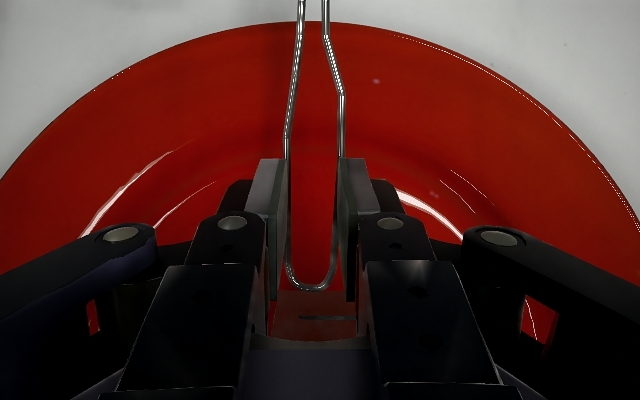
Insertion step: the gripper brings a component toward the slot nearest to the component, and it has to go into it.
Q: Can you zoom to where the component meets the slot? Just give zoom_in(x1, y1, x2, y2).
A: zoom_in(130, 50, 440, 360)
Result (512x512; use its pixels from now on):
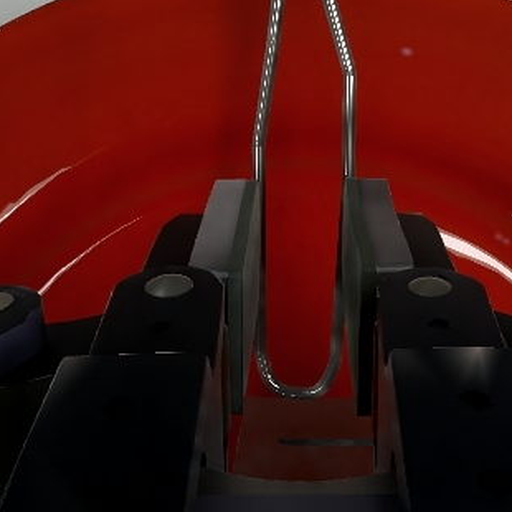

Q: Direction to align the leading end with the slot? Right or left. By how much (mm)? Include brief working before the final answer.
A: Leading end at [295, 398], slot at [328, 442]
Gap along the axis ≈ 5.2 mm
Pushed straight in, it lands at [294, 427]
Its miss has a component of 34.3 px left
Scale that way ≈ 5.82 px/mm
Offset = 34.3 / 5.82 = 5.9 mm
So: right, 5.9 mm

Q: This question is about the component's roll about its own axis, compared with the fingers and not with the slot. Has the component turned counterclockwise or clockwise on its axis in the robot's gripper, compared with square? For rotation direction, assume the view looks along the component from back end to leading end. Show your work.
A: Across its leading end, its midline runs from [269, 395] to [321, 402]
Square in the fingers, that would run from [268, 398] to [322, 399]
So it's rolled about 15° clockwise
So: clockwise

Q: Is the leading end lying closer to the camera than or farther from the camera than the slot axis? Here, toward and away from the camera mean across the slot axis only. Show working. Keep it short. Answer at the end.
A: Leading end at [295, 398], slot at [328, 442]
Gap along the axis ≈ 5.2 mm
Pushed straight in, it lands at [294, 427]
Its miss has a component of 13.9 px farther from the camera
Scale that way ≈ 1.84 px/mm
Offset = 13.9 / 1.84 = 7.6 mm
So: farther

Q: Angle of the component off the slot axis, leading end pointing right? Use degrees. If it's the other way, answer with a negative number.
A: 0

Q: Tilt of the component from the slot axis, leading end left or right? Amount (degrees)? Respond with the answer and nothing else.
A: 0°

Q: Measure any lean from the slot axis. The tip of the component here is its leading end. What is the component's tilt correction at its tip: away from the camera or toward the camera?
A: The tip needs 10° toward the camera.

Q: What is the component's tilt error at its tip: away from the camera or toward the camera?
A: The tip is off by 10° away from the camera.

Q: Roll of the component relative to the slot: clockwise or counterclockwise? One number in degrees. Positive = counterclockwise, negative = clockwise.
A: -16

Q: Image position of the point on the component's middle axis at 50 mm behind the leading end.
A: [303, 112]

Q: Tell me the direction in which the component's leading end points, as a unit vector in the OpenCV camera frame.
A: [-0.03, 0.96, 0.26]

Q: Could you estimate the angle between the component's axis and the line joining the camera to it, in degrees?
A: 64°

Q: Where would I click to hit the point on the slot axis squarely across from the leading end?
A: [329, 412]

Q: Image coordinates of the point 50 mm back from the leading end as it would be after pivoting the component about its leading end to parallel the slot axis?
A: [301, 111]
